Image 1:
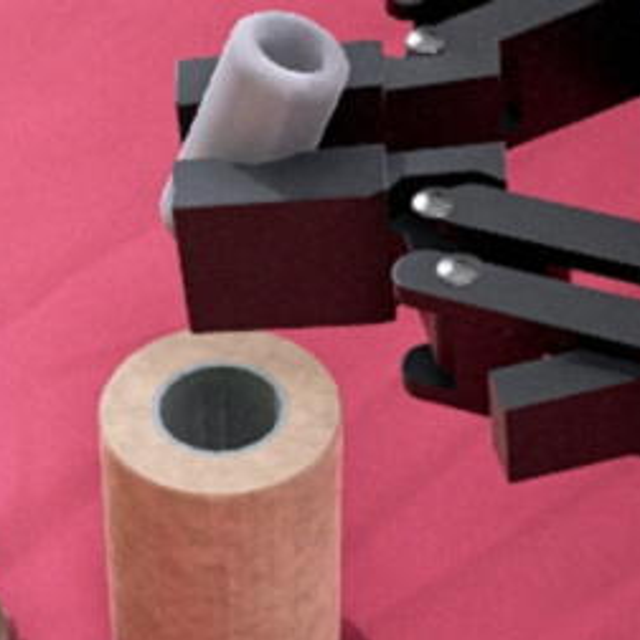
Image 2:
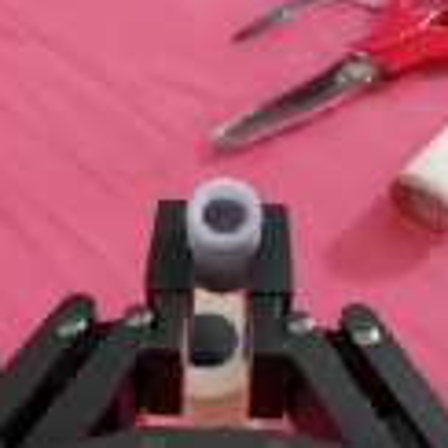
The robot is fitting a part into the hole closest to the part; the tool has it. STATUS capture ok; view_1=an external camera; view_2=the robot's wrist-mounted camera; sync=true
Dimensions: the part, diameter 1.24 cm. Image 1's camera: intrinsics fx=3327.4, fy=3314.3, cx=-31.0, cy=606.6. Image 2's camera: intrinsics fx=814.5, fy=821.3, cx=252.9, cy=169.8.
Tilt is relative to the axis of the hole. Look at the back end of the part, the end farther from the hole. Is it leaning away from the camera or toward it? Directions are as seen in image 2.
Toward it

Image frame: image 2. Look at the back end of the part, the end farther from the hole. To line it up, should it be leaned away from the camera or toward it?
Away

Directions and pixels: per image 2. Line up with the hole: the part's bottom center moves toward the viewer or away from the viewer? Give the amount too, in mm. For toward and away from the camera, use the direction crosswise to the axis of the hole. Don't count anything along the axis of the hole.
0 mm

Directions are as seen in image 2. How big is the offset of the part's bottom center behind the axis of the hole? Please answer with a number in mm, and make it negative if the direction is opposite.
0

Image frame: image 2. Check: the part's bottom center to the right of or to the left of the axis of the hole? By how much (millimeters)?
3 mm right

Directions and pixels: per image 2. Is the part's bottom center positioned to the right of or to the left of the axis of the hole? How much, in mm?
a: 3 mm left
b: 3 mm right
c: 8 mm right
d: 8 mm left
b
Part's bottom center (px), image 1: [214, 226]
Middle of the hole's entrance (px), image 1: [219, 408]
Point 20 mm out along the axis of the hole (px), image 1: [216, 273]
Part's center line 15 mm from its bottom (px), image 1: [260, 121]
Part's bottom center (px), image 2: [221, 264]
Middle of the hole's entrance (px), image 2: [206, 339]
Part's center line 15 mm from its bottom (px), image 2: [223, 234]
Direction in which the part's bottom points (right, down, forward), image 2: [-0.05, 0.44, 0.90]
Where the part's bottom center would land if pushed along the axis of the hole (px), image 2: [218, 339]
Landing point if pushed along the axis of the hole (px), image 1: [218, 392]

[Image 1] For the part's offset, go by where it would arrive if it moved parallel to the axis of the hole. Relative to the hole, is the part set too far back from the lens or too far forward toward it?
Too far back from the lens, 3 mm.

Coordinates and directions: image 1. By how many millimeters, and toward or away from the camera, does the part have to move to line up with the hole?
3 mm toward the camera.
